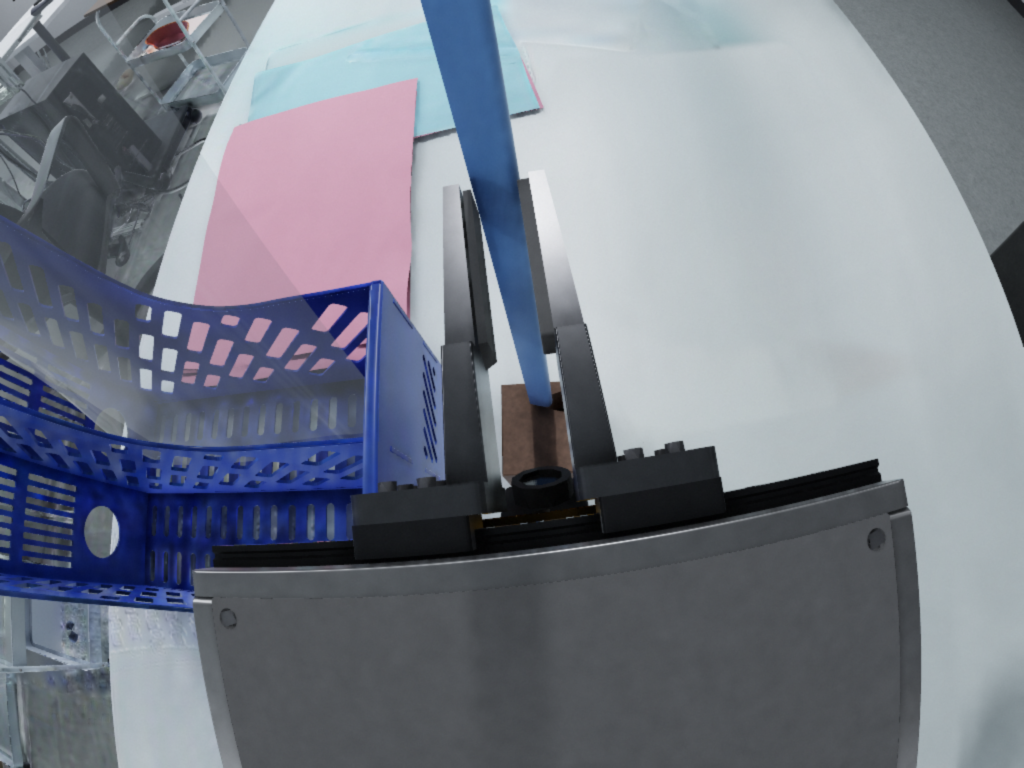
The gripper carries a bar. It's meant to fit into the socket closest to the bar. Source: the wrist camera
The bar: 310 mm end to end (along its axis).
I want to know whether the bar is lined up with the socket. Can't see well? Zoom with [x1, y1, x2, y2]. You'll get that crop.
[490, 360, 600, 470]
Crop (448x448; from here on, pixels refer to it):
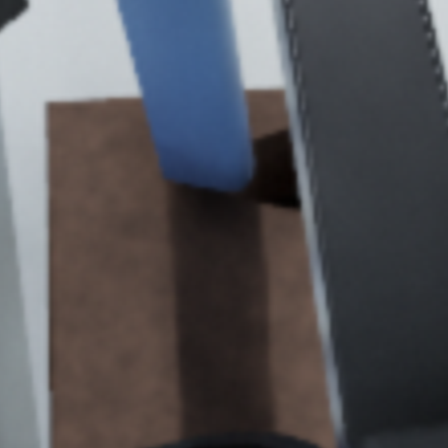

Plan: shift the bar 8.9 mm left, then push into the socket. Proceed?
Not yet. That move goes the wrong way. Move the bar 8.9 mm right. Then guide it straight in.

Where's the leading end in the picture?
(208, 166)

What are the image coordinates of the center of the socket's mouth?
(274, 169)

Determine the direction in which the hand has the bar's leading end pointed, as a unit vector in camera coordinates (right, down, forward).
[0.12, 0.35, 0.93]

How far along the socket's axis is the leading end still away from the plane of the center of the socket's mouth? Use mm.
2.6 mm

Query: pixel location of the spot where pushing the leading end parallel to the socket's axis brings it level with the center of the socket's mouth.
(210, 172)

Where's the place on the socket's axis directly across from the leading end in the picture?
(273, 163)

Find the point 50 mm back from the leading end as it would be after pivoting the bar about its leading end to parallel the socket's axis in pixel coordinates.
(173, 35)
